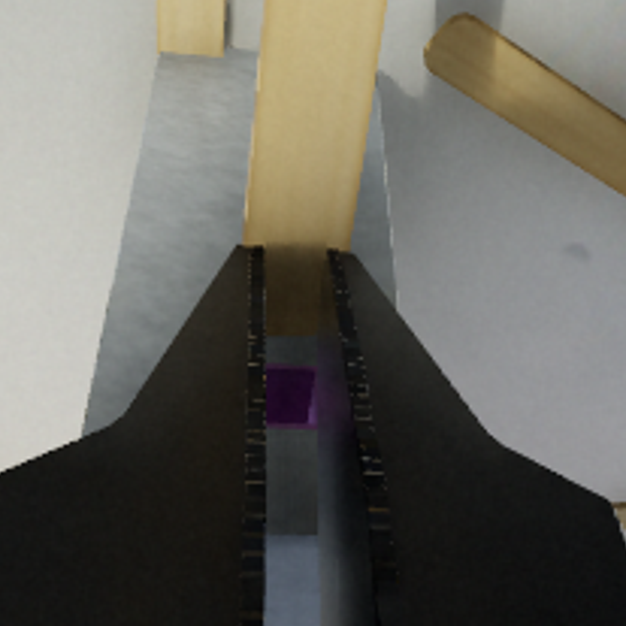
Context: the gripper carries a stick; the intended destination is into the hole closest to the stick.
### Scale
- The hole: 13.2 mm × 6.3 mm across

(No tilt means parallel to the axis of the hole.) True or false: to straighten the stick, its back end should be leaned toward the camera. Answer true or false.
true
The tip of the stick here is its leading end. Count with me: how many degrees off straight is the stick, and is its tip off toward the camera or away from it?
14 degrees, toward the camera.
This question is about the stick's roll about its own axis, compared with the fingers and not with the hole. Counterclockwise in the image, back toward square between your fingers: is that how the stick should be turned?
No
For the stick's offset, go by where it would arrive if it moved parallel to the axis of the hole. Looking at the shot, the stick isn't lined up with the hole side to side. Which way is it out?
Right
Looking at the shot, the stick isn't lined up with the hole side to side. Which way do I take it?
Left
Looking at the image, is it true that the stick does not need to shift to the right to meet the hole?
Yes
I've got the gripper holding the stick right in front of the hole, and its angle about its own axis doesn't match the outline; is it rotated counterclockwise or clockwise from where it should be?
It's rotated 7° counterclockwise from where it should be.
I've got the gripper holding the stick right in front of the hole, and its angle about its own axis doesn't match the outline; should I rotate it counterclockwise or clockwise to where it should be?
Rotate it 7° clockwise.
